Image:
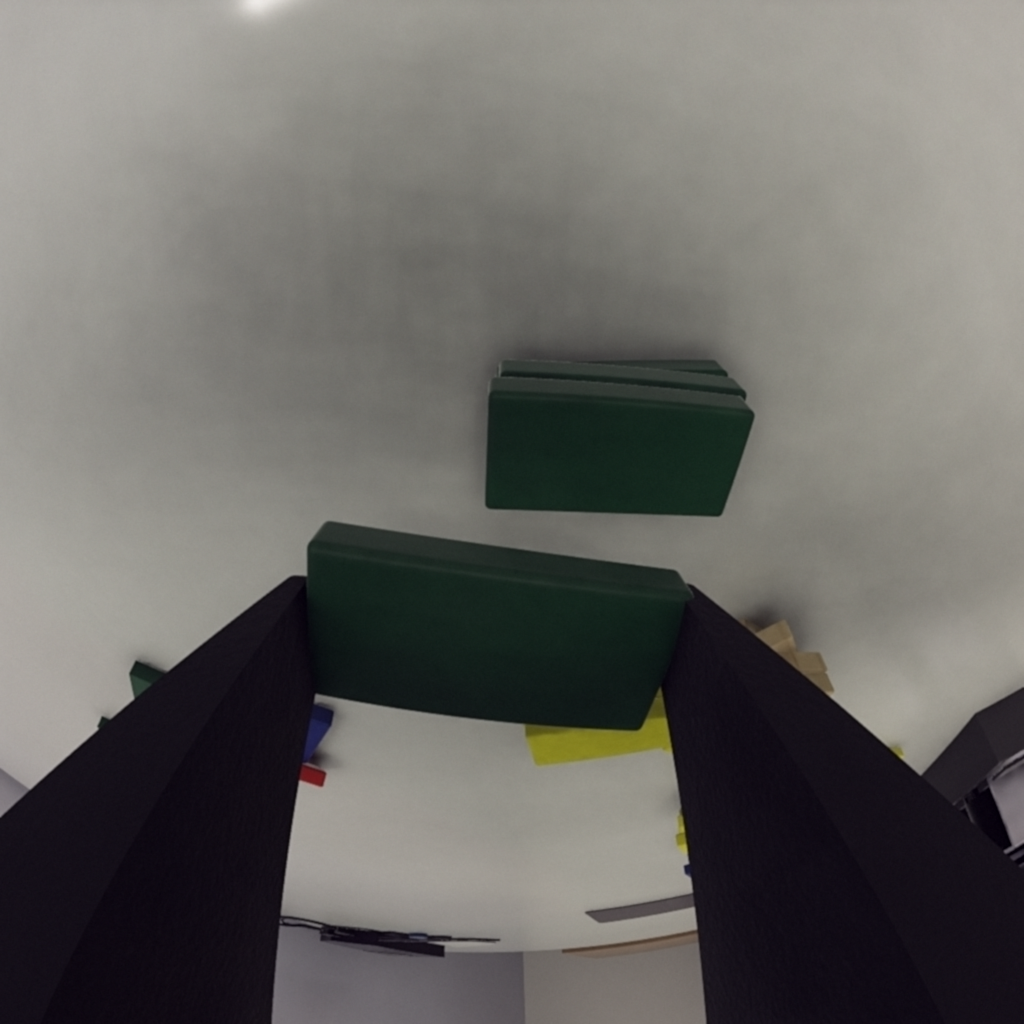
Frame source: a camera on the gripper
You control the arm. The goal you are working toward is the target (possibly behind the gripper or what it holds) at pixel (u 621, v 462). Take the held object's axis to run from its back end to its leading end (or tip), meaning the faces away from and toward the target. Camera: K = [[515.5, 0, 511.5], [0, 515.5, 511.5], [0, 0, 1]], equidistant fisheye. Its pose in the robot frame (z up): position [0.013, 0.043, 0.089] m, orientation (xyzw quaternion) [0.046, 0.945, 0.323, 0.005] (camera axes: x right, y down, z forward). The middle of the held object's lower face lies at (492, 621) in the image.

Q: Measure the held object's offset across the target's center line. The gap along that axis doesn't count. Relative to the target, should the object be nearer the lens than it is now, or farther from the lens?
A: Nearer
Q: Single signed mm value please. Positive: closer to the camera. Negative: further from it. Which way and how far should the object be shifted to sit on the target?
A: 2.2
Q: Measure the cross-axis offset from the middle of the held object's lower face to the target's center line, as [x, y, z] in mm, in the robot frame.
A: [-20.5, -4.2, 0.0]
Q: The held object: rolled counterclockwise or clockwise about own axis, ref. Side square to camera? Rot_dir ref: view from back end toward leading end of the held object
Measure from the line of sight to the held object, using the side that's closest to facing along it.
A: clockwise
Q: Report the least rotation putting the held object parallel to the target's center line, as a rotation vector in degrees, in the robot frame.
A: [-16, 2, 0]
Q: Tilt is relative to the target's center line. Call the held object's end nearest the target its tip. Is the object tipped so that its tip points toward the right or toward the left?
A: Its tip points toward the left.
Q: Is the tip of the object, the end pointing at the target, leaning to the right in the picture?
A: No
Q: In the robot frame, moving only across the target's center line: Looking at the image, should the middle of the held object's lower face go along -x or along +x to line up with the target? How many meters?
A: -x, 0.0205 m
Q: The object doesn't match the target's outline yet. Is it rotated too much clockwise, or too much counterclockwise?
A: It's rotated too much clockwise.
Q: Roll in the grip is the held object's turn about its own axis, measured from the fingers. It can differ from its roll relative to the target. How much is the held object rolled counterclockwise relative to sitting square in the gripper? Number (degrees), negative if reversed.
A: -7.5
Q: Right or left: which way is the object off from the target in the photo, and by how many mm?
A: Left, 20.8 mm
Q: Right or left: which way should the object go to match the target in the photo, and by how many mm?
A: Right, 20.8 mm
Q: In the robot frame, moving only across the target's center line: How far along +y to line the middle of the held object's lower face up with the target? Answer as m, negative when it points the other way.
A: -0.0042
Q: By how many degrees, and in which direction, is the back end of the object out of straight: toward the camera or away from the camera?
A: 15.5°, toward the camera
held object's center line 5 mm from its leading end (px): (492, 646)
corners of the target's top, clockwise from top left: (486, 391), (760, 412), (723, 520), (483, 513)
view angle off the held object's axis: 34.0°
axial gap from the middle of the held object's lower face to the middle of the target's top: 0.0263 m
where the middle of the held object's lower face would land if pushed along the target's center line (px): (493, 494)
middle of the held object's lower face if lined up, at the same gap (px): (662, 583)
